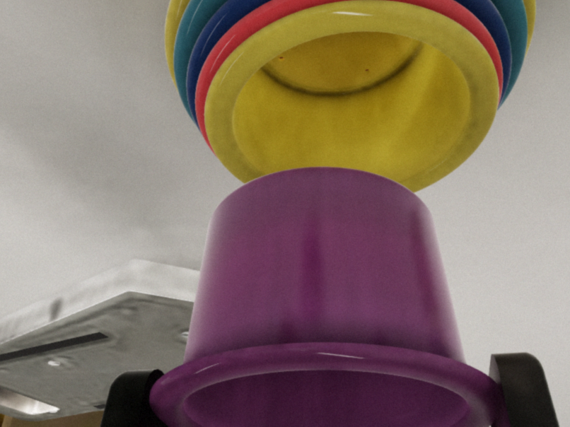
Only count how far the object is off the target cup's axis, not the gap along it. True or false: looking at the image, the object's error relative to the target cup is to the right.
False
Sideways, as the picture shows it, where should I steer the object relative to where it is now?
Further right
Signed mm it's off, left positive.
9.0 mm
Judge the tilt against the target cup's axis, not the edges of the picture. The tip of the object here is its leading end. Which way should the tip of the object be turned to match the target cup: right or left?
Left
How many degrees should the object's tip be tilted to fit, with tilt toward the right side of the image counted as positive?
-3°
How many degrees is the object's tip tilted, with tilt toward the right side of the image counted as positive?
3°
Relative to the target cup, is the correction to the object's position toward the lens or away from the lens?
Toward the lens
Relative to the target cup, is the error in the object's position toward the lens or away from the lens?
Away from the lens
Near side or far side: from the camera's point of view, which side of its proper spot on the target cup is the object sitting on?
Far side
